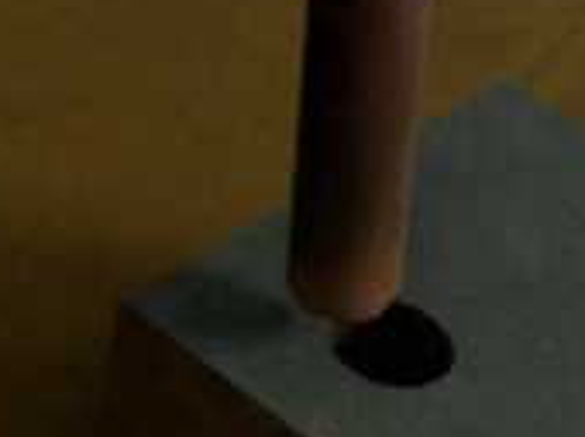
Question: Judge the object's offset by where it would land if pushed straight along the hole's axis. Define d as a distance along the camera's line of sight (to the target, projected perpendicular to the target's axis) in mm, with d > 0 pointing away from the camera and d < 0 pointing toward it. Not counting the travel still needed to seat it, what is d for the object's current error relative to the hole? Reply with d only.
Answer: -1.4

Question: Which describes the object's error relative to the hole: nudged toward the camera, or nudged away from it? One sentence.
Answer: It's nudged toward the camera.

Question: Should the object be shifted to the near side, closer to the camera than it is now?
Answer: No

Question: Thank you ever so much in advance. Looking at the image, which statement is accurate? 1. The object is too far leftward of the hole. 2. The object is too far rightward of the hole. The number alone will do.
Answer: 1

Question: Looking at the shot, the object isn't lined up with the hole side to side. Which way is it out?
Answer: Left

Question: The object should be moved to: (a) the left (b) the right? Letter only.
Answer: b

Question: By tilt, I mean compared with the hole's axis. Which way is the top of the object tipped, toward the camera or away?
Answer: away

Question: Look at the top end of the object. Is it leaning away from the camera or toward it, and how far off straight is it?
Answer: Away from the camera, 11 degrees

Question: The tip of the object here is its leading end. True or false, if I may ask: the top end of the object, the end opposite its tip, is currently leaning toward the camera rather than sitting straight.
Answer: False

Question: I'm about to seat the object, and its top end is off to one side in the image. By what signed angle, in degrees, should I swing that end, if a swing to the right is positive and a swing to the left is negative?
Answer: 8°

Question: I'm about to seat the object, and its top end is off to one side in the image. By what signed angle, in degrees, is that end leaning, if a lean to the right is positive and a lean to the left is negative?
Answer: -8°
